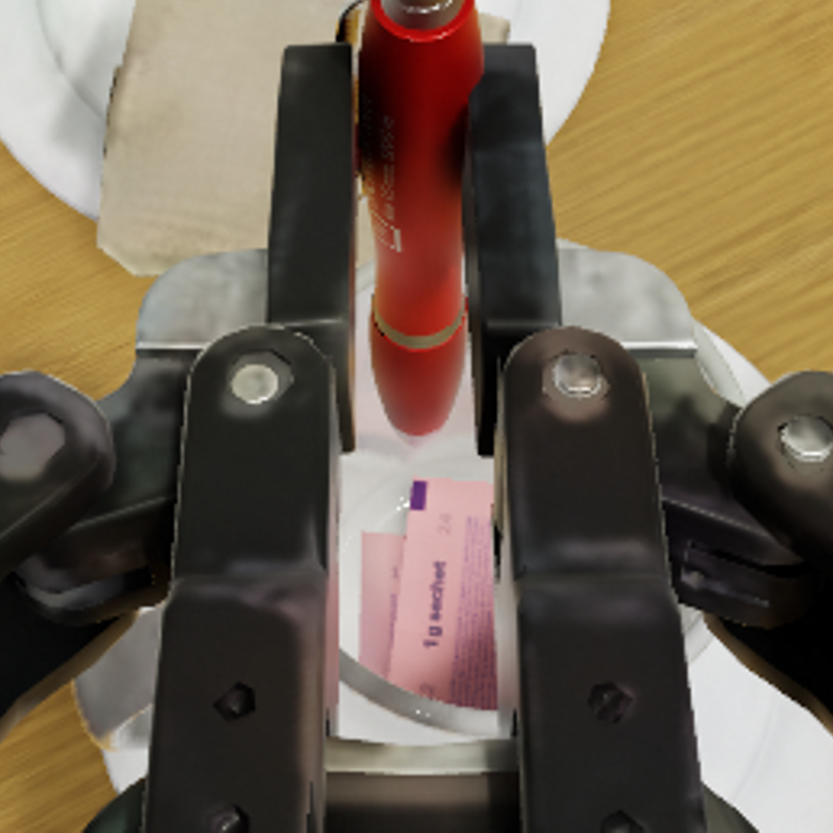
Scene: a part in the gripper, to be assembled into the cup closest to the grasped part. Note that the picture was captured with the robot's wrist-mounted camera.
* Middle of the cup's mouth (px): (499,463)
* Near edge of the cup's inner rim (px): (475,710)
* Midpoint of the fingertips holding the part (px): (409,105)
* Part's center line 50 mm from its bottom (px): (418,310)
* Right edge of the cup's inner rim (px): (744,493)
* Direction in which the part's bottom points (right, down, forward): [0.04, 0.46, 0.89]
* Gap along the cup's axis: 25.8 mm
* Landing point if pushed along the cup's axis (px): (415,483)
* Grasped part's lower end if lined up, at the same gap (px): (508,414)
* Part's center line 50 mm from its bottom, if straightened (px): (421,314)

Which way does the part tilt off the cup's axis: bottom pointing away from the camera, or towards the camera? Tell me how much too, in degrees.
Towards, 0.7°

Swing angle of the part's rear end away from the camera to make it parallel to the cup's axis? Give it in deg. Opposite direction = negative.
-0.7

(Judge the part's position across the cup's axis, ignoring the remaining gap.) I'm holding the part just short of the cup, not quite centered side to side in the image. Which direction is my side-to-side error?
Leftward.

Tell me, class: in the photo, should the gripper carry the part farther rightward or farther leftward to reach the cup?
It should carry it farther rightward.

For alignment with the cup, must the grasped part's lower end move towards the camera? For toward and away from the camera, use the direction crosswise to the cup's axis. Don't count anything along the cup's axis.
No
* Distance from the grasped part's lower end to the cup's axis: 14.9 mm
